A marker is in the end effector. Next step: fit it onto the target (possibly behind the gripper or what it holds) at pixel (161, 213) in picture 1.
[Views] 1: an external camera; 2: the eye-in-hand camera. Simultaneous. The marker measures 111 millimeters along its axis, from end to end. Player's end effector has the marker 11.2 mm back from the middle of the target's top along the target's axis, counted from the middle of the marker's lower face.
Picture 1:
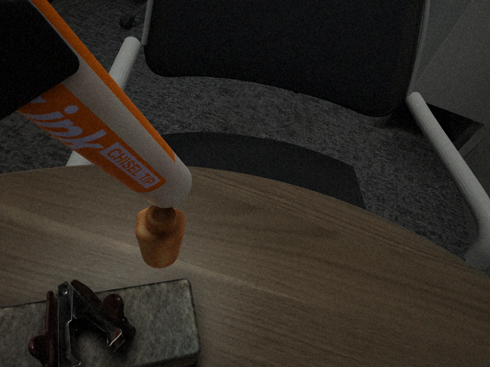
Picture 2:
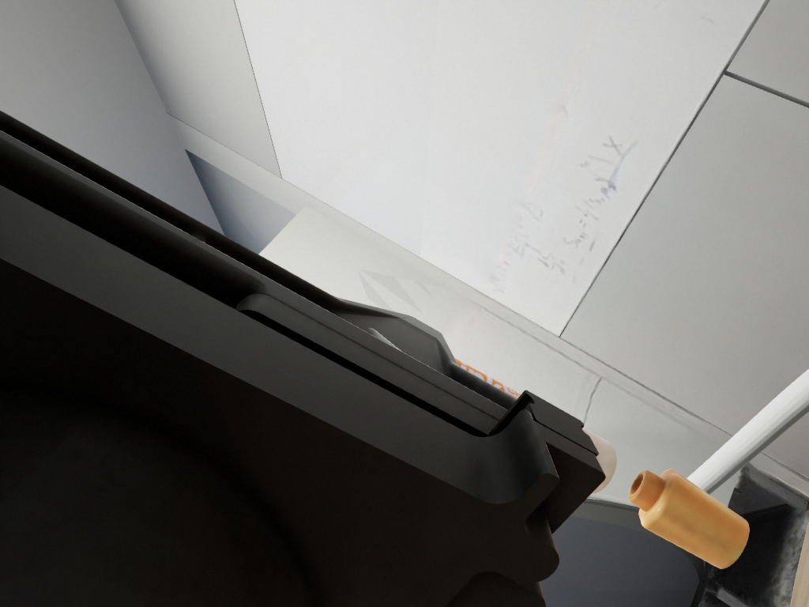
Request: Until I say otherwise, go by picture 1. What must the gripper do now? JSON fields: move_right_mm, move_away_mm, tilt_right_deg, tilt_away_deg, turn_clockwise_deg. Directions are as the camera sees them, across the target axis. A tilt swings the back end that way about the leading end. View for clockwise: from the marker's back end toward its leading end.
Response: {"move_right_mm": -2.3, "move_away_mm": -4.9, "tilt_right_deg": 24, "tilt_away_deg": 17, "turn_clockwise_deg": 0}
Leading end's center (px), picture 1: (168, 184)
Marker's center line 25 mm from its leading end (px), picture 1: (133, 152)
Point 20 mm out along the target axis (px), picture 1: (161, 178)
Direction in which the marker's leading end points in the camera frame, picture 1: [0.18, 0.36, 0.92]
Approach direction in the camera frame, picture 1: [-0.20, 0.64, 0.75]
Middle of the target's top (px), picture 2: (636, 484)
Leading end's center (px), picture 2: (596, 466)
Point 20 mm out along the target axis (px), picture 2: (575, 446)
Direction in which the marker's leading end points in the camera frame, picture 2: [0.85, 0.47, 0.23]
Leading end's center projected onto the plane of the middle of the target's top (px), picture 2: (629, 487)
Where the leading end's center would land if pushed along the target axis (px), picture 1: (167, 203)
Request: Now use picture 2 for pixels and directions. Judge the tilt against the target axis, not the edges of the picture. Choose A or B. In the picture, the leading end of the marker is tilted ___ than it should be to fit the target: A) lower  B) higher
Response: B
